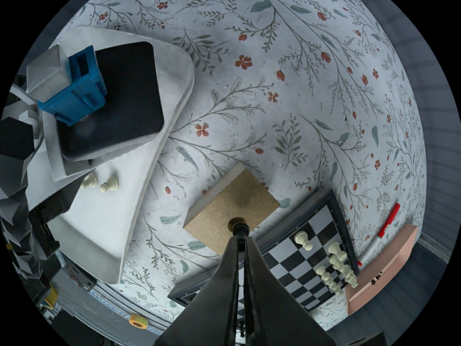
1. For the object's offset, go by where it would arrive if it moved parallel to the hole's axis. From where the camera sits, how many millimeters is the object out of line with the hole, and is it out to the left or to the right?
2 mm, to the right
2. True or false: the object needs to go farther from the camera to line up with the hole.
True
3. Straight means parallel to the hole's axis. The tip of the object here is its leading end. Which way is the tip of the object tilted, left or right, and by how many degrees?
Right, 7 degrees
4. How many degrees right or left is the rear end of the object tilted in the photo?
7° left.
